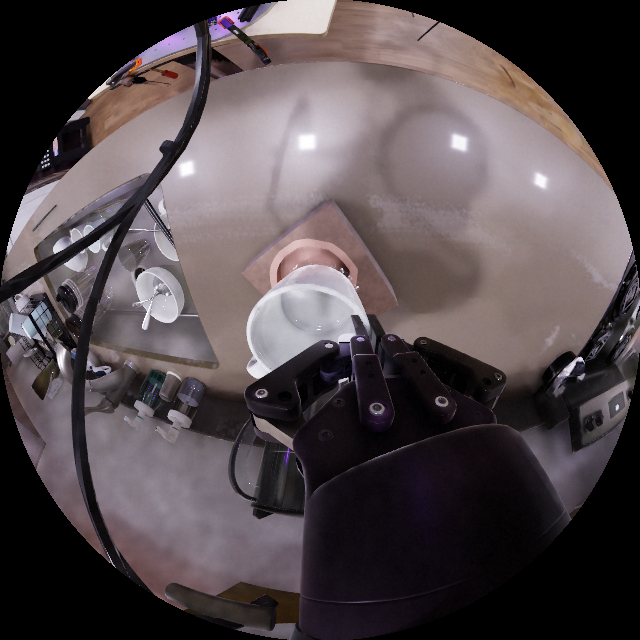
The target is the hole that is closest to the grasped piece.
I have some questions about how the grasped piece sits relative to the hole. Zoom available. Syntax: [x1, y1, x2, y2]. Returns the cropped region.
[250, 190, 440, 380]
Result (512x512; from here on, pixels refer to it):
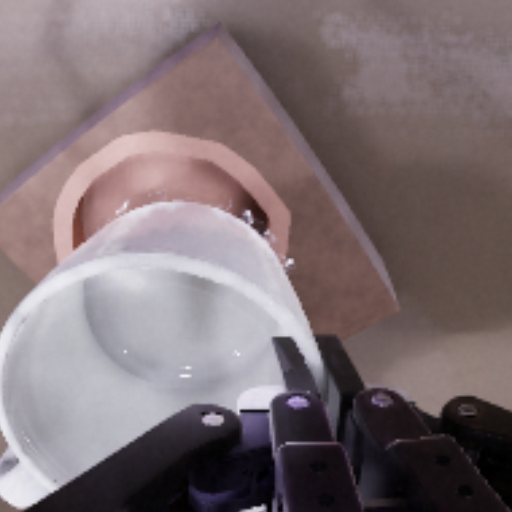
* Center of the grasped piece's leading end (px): (182, 297)
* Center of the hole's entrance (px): (169, 247)
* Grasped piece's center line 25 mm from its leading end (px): (175, 332)
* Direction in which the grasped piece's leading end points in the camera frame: [0.08, -0.52, 0.85]
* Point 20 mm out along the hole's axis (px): (163, 273)
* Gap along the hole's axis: 32.9 mm
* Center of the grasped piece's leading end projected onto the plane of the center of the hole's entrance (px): (189, 251)
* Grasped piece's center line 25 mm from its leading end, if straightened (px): (176, 341)
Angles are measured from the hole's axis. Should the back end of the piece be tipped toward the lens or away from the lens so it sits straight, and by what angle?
Away from the lens, 8°
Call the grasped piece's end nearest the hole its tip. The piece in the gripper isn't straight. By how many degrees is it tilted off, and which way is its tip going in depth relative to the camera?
8°, tip away from the camera
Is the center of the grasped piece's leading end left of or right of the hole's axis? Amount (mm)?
8.3 mm right
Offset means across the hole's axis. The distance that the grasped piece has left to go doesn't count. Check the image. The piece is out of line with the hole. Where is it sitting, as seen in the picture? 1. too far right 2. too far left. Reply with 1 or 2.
1
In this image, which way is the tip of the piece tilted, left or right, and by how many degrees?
Right, 2 degrees
